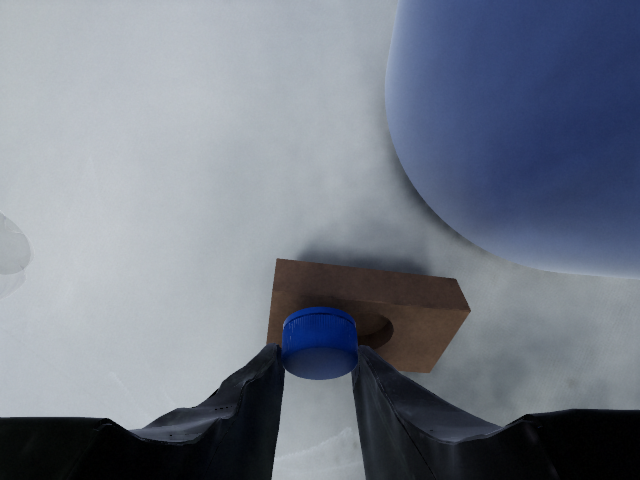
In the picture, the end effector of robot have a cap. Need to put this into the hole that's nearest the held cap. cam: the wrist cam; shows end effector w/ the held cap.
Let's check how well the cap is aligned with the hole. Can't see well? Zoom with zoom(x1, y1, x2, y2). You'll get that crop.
zoom(210, 170, 460, 420)
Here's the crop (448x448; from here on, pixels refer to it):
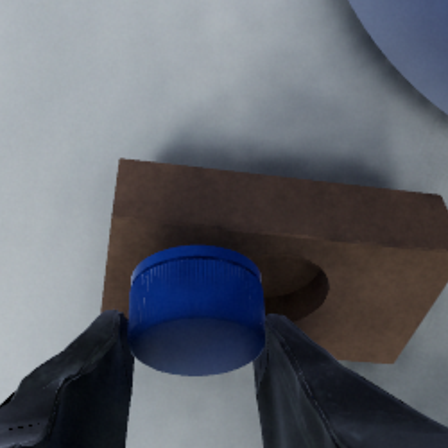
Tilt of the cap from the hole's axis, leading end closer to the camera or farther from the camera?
closer
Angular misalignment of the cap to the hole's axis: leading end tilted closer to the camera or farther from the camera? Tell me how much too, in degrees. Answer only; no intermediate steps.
7 degrees closer
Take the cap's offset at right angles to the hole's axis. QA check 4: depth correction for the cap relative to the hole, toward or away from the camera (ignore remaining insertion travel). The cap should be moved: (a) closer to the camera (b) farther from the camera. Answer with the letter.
b
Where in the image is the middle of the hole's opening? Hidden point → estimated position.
(271, 292)
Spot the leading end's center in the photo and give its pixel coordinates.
(196, 282)
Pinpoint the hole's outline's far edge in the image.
(272, 325)
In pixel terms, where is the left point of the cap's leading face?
(132, 286)
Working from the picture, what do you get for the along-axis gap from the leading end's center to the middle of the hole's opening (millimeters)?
12.3
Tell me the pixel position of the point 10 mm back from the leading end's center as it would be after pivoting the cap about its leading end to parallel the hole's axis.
(196, 320)
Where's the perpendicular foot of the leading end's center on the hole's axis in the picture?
(276, 333)
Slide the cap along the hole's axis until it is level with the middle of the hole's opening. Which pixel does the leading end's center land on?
(195, 240)
